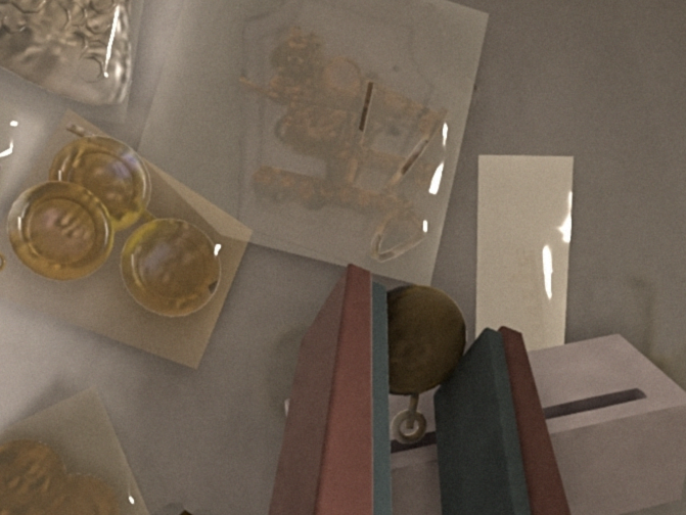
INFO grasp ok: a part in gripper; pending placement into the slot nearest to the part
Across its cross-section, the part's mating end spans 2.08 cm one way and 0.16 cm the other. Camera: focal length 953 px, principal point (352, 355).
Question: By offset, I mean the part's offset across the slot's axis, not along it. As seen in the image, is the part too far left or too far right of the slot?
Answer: Too far left

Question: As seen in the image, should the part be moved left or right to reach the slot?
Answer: Right

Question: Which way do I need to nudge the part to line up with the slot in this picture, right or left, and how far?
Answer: Right, 0.6 mm

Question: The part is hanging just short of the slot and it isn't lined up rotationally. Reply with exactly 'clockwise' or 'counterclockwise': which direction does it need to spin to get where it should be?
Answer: counterclockwise

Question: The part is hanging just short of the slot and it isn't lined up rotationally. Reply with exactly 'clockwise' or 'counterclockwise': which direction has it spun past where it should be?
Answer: clockwise

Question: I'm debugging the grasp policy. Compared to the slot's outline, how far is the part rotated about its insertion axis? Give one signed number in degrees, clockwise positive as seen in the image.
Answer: 9°

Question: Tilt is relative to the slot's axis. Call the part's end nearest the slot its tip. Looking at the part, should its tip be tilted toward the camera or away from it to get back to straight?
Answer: away

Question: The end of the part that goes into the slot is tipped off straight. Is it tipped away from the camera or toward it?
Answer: toward
